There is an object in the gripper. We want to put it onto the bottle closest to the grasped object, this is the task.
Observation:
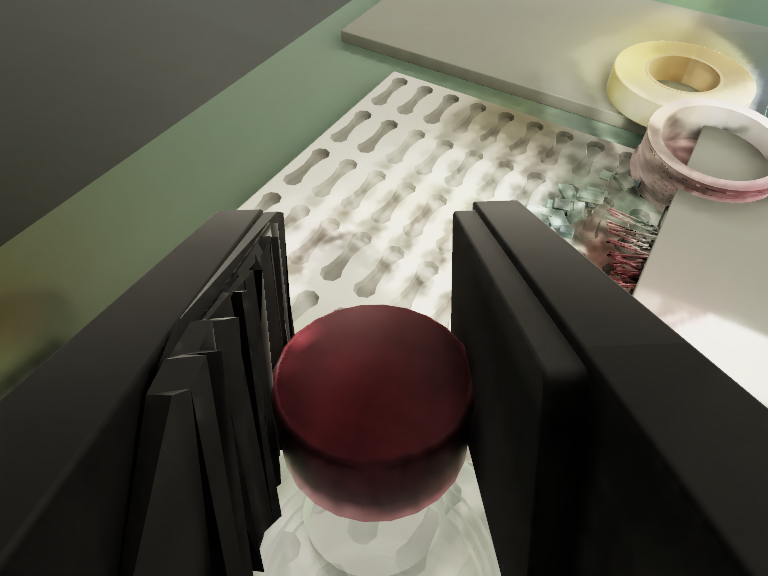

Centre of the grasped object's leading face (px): (375, 435)
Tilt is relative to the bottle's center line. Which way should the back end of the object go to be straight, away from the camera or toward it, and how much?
Toward the camera, 7 degrees.
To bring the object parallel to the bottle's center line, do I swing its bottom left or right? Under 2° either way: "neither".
neither
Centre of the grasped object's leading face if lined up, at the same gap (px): (372, 462)
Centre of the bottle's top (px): (373, 498)
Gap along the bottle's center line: 14.0 mm
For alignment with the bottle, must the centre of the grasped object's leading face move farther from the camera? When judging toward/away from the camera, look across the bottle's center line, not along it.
No
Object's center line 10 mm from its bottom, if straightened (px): (374, 400)
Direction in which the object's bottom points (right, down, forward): [0.01, 0.73, 0.69]
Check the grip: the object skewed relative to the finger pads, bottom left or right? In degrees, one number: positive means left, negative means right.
0
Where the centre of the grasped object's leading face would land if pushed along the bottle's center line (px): (376, 473)
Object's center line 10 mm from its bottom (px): (373, 391)
